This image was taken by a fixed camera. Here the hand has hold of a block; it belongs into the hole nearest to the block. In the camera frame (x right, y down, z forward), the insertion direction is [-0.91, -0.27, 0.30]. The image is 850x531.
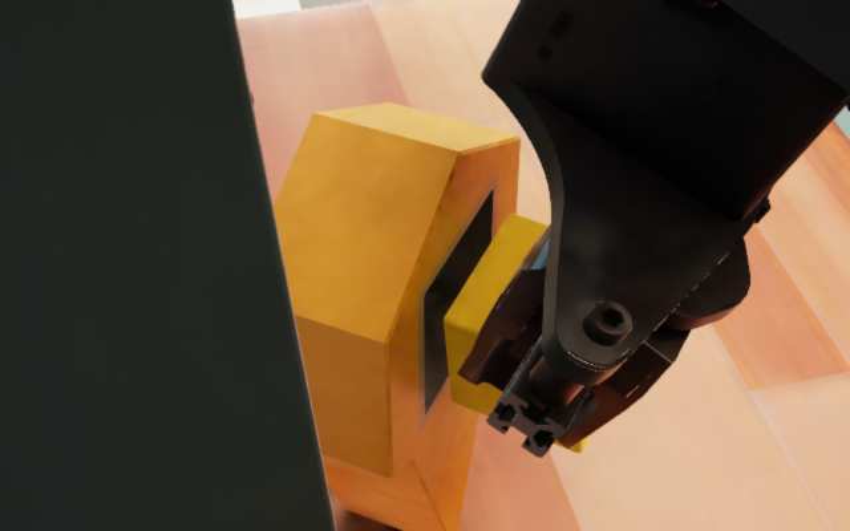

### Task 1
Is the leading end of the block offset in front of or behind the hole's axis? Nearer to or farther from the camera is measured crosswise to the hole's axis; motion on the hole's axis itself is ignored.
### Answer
Behind

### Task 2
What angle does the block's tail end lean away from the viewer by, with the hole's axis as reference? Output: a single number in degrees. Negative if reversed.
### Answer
-2
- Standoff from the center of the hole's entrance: 4 mm
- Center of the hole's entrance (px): (459, 301)

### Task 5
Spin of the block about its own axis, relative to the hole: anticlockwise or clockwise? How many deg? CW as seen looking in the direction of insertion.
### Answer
Anticlockwise, 10°

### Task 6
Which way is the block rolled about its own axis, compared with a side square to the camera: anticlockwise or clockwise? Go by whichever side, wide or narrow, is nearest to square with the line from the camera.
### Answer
Clockwise
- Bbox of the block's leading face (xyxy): [441, 210, 511, 402]
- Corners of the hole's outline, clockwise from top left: (493, 187), (488, 307), (424, 416), (423, 295)
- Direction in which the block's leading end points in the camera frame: [-0.88, -0.33, 0.34]
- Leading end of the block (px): (479, 307)
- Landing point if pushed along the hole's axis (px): (462, 302)

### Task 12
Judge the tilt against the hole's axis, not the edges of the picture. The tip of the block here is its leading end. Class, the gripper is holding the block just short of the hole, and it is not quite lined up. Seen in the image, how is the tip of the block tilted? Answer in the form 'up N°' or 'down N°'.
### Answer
up 4°

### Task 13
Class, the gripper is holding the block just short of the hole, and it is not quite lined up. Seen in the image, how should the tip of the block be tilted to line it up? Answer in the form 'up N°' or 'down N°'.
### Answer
down 4°
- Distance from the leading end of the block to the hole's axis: 3 mm
